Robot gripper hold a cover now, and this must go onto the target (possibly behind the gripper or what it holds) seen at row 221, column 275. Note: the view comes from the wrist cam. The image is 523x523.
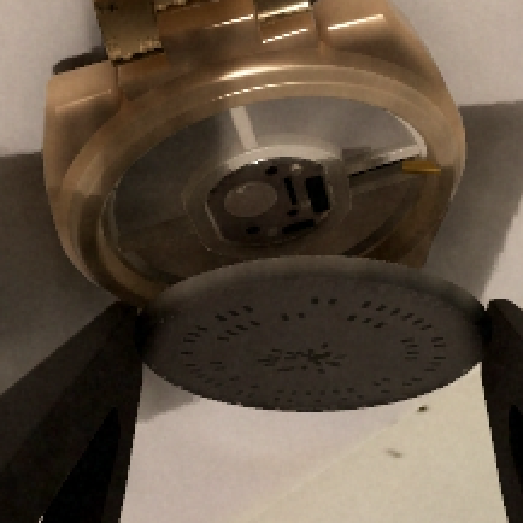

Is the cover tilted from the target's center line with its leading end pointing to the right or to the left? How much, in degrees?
Right, 13°

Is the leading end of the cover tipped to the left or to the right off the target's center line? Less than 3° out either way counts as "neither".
Right

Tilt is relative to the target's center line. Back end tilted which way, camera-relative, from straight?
Away from the camera.

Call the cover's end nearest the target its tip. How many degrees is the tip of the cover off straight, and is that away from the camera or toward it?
2°, toward the camera

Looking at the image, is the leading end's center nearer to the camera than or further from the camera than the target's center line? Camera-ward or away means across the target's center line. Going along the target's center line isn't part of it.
Further

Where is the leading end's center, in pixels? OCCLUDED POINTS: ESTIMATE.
x=313, y=340

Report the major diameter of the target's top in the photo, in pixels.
391 px

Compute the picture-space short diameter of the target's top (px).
230 px

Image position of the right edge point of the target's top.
x=459, y=172

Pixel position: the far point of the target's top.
x=298, y=312

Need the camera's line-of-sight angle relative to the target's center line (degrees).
55°

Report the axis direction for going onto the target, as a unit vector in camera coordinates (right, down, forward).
[-0.23, -0.68, 0.70]

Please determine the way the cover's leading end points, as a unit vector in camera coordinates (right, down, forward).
[-0.01, -0.74, 0.67]

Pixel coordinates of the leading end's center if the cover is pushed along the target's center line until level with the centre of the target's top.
x=303, y=302

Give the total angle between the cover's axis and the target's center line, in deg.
13°
